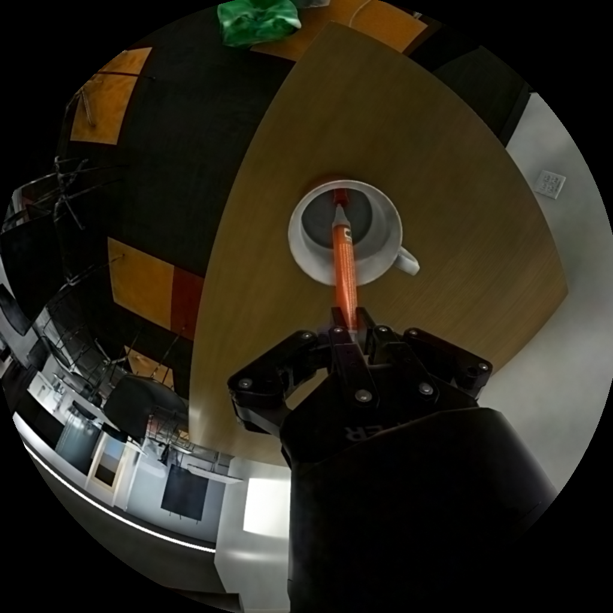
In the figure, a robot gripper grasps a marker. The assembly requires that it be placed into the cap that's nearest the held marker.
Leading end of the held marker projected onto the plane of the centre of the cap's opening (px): (338, 199)
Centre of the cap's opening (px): (341, 203)
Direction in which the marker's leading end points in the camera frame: [0.00, -0.97, 0.24]
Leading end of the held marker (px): (339, 204)
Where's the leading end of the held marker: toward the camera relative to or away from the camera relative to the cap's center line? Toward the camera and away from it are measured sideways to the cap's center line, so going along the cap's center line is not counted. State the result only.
Toward
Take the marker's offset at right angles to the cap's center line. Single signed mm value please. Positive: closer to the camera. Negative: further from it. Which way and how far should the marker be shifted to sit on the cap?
-6.2
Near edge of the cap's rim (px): (341, 199)
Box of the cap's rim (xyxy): [335, 199, 347, 207]
